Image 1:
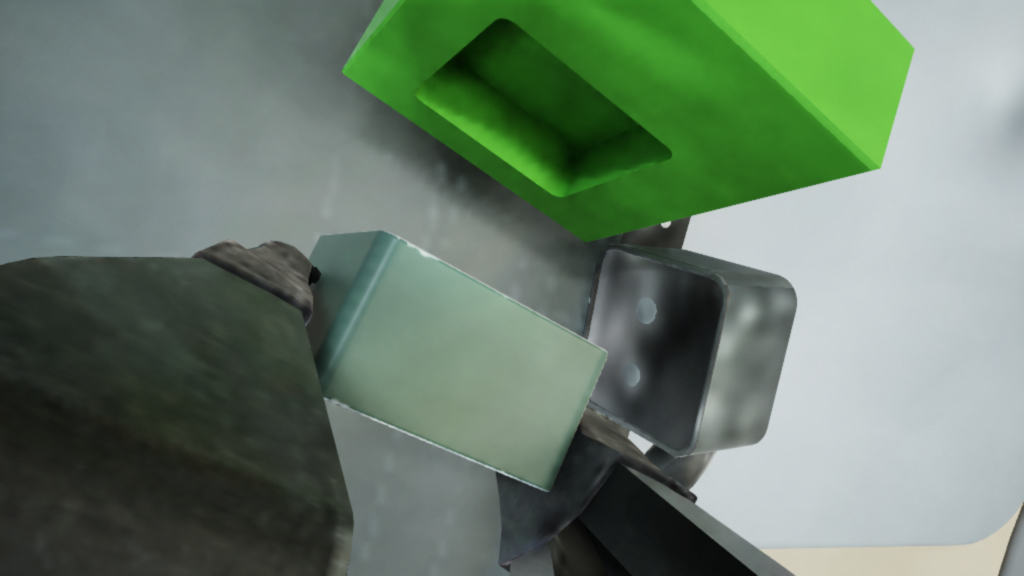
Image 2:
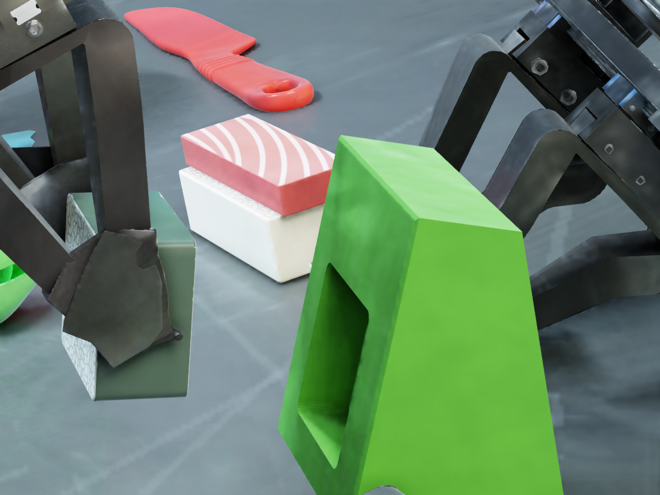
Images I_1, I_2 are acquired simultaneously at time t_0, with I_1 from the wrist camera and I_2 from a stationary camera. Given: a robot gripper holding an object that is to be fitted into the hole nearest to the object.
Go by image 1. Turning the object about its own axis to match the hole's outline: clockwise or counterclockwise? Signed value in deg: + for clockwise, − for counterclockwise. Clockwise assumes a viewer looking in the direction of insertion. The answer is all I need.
-2
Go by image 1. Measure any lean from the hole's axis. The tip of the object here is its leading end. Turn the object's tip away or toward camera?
away
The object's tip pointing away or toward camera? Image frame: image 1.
toward
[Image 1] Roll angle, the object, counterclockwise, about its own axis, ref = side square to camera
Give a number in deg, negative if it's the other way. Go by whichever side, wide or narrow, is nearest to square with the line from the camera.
-22
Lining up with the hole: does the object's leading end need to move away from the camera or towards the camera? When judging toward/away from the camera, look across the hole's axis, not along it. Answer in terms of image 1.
away
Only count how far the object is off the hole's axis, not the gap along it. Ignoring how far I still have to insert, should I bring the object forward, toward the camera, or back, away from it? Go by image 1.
I should bring it back.
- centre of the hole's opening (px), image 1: (535, 122)
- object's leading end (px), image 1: (456, 289)
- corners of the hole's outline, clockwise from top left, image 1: (410, 93), (502, 13), (678, 155), (558, 199)
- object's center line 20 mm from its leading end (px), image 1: (398, 411)
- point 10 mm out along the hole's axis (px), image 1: (514, 167)
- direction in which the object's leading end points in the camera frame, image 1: [0.41, -0.90, 0.16]
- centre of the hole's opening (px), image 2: (331, 363)
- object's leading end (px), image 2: (173, 292)
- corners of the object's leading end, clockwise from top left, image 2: (158, 188), (198, 242), (188, 400), (150, 338)
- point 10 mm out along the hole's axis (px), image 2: (289, 358)
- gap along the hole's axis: 39 mm
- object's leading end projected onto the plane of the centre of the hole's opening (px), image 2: (337, 312)
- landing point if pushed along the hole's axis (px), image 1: (551, 89)
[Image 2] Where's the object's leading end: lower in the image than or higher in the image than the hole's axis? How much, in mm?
higher, 12 mm
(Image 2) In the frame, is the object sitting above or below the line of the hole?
Above
